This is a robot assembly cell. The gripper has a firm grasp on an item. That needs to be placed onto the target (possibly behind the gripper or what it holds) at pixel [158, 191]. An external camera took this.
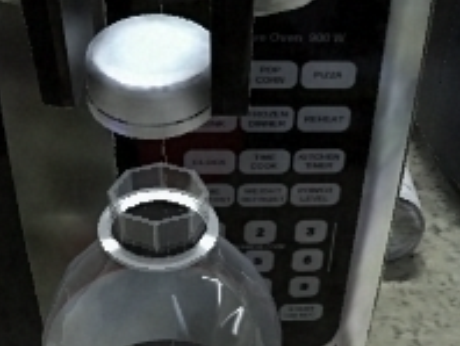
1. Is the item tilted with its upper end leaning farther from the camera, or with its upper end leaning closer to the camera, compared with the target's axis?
Closer
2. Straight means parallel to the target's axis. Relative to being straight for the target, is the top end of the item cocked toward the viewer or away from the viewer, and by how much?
Toward the viewer, 8.1°
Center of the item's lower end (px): (153, 95)
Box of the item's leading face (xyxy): [87, 54, 220, 141]
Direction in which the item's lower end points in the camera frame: [-0.05, 0.77, 0.63]
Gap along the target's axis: 25.7 mm
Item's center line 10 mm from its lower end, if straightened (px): (152, 52)
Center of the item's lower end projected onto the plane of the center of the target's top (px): (157, 192)
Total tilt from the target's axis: 8.2 degrees
